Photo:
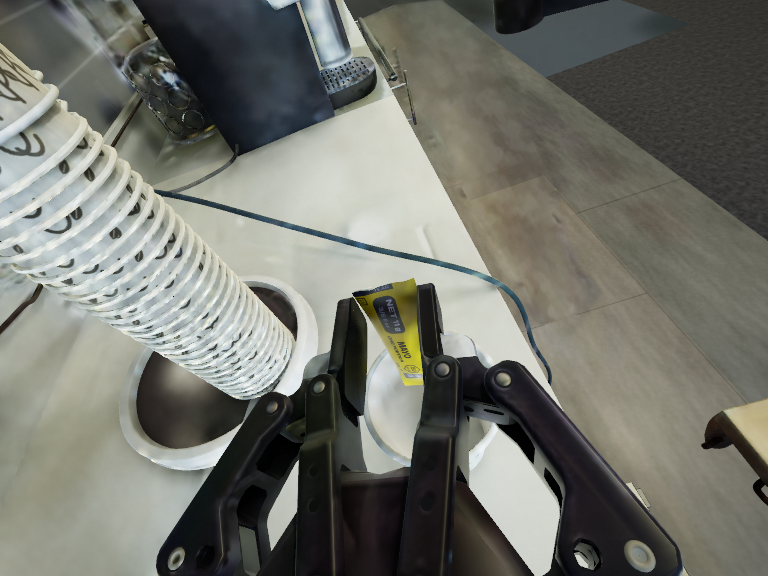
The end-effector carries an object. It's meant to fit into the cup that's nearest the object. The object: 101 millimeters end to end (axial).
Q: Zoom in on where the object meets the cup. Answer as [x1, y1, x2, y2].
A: [290, 270, 580, 560]
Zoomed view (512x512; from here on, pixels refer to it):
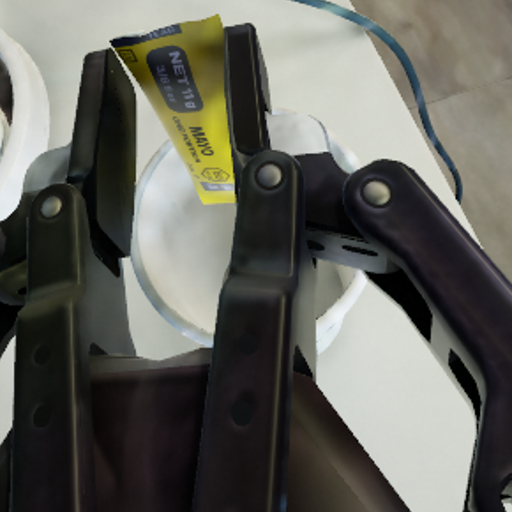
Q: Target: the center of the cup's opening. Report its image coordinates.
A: (246, 213)
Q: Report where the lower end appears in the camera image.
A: (243, 201)
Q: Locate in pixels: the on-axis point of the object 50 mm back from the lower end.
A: (210, 130)
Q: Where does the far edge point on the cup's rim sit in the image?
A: (206, 121)
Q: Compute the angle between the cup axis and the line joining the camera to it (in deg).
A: 23°
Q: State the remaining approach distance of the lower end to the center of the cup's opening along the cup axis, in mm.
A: 0.8 mm
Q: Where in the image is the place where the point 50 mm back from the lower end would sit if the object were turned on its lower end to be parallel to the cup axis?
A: (215, 137)
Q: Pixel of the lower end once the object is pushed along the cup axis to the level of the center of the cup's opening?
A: (243, 202)
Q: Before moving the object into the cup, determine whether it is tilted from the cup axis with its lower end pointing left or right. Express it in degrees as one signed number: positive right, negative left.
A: +1
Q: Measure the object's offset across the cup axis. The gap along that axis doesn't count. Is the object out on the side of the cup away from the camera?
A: Yes
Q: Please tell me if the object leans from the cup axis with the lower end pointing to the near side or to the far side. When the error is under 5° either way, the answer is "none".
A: none
